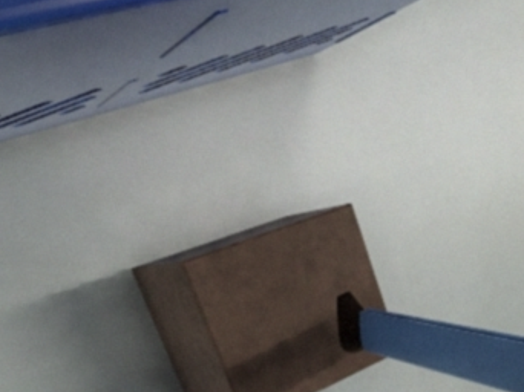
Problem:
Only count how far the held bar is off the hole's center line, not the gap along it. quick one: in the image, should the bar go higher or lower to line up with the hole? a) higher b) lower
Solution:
a
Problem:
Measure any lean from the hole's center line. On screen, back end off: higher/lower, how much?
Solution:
Lower, 5°
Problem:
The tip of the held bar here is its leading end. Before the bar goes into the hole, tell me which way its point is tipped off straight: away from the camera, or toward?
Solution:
Away
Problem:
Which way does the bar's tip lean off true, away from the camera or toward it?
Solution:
Away
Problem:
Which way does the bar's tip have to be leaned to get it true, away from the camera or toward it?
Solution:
Toward
